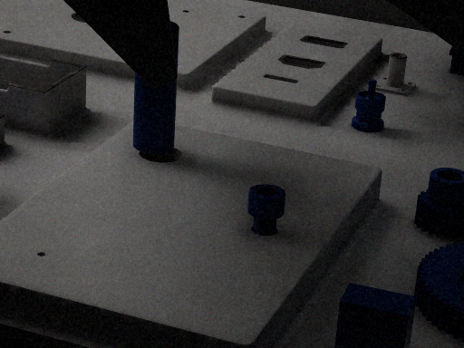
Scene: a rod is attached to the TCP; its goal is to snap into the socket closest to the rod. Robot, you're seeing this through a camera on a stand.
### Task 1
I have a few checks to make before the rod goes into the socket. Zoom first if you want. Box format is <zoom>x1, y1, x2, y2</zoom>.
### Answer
<zoom>90, 80, 200, 190</zoom>
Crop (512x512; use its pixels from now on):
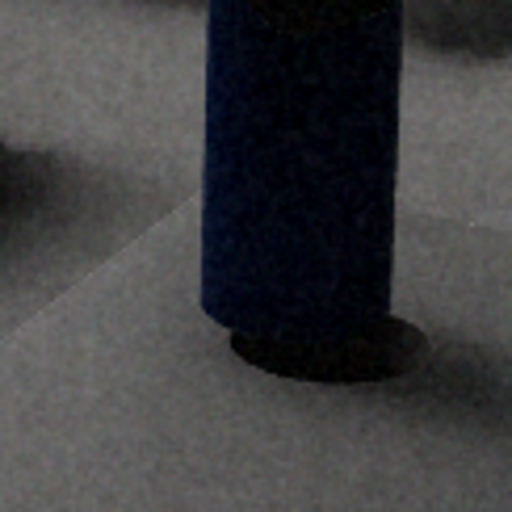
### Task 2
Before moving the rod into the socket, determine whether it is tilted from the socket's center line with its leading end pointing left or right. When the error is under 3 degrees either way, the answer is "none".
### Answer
none
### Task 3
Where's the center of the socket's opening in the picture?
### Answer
(331, 342)
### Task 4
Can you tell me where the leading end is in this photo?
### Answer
(295, 307)
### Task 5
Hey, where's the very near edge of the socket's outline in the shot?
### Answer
(330, 382)
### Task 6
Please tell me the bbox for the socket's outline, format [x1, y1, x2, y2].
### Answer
[231, 303, 432, 382]
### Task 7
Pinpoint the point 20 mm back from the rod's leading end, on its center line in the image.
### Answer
(303, 84)
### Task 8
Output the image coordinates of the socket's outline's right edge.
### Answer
(432, 347)
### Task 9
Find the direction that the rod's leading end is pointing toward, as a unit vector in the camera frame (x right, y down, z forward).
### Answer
[-0.06, 0.91, 0.41]
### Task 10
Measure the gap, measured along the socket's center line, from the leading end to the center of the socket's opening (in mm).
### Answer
2.7 mm
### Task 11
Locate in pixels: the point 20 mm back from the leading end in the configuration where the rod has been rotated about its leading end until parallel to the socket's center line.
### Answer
(306, 84)
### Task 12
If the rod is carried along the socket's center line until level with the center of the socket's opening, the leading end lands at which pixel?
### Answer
(293, 337)
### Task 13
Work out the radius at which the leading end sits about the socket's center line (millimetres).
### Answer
3.3 mm
